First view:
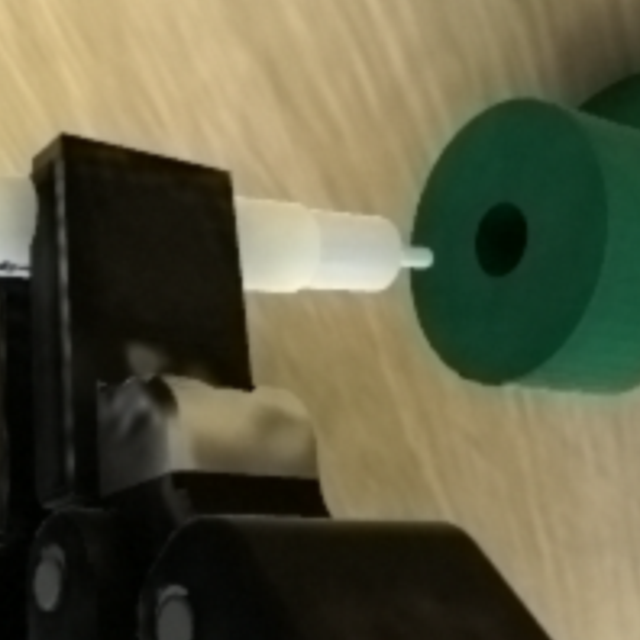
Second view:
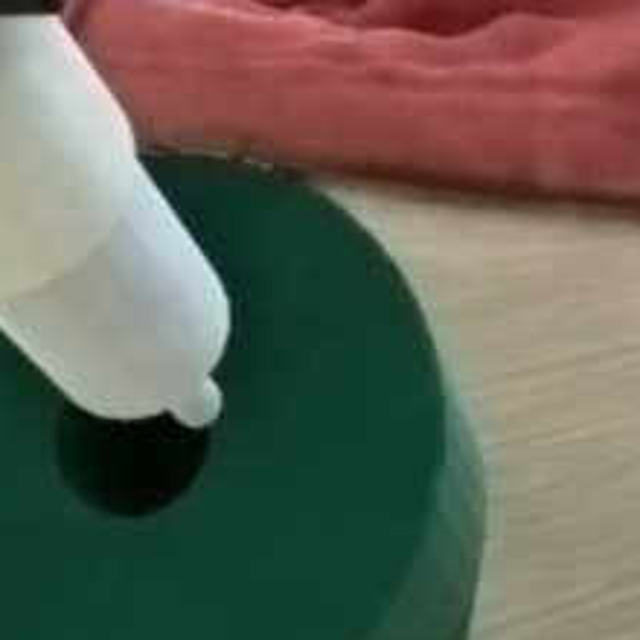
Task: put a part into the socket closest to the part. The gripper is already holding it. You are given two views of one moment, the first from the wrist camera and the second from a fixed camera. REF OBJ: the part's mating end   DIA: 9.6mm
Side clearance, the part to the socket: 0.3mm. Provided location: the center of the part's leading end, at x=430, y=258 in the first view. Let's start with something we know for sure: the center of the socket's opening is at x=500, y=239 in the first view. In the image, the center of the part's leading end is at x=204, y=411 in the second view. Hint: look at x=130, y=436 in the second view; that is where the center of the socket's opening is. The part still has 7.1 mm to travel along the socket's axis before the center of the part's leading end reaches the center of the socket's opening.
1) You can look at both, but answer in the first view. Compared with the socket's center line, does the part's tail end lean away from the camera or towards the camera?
towards
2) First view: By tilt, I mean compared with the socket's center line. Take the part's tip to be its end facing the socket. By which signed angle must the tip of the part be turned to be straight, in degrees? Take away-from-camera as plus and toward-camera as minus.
-7°
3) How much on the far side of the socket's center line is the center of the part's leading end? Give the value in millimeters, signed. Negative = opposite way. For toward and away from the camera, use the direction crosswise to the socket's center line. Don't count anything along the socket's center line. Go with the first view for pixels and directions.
+5.6
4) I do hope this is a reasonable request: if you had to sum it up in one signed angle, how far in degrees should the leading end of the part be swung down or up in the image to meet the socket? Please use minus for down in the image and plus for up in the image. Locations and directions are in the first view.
-4°
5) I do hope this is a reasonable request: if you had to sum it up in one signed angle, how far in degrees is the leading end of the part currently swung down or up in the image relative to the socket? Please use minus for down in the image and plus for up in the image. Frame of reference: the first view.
+4°
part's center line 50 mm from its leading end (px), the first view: x=119, y=234
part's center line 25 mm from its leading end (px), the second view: x=15, y=181
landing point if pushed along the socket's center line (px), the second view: x=238, y=443
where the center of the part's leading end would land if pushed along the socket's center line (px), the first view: x=467, y=265
